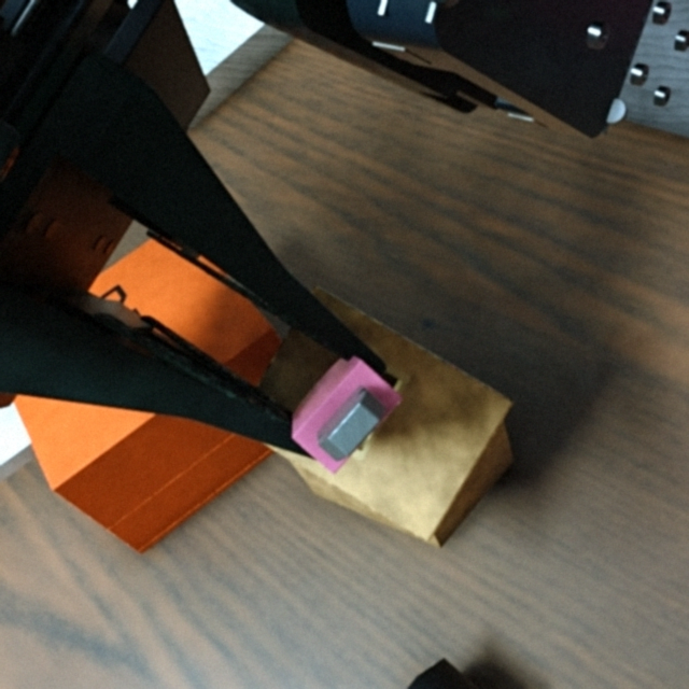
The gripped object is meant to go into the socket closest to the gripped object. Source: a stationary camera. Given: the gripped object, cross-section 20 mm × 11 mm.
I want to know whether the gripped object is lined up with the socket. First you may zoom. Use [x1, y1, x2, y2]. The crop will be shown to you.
[210, 290, 450, 530]
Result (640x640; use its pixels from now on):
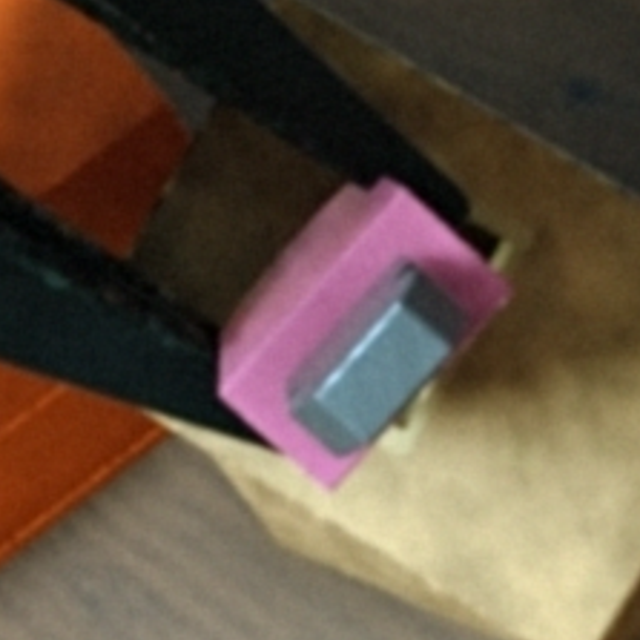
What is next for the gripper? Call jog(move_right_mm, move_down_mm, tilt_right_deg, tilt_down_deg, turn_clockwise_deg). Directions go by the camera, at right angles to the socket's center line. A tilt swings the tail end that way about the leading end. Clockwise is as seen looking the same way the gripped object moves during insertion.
jog(6.2, 3.4, -7, 0, -12)
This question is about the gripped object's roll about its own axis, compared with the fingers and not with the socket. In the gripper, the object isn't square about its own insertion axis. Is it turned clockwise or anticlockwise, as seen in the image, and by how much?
clockwise, 10°
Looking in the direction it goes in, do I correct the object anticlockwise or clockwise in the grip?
anticlockwise
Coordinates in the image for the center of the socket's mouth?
[405, 307]
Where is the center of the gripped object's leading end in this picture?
[336, 280]
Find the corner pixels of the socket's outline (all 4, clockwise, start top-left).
[407, 182], [514, 246], [404, 432], [297, 368]
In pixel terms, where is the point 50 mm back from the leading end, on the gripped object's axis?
[374, 354]
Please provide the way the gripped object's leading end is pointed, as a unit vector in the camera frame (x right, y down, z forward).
[-0.06, -0.03, 1.00]
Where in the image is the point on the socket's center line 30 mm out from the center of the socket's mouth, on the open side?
[393, 347]
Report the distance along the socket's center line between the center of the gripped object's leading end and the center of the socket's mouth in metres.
Unclear from nearly end-on: roughly 0.000 to 0.016 m. A look from the side would help.
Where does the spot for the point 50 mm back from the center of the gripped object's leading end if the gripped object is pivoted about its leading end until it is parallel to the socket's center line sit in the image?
[287, 351]
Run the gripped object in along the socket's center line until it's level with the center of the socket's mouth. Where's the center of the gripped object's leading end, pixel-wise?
[341, 272]
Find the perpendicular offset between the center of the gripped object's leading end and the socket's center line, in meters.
0.007 m
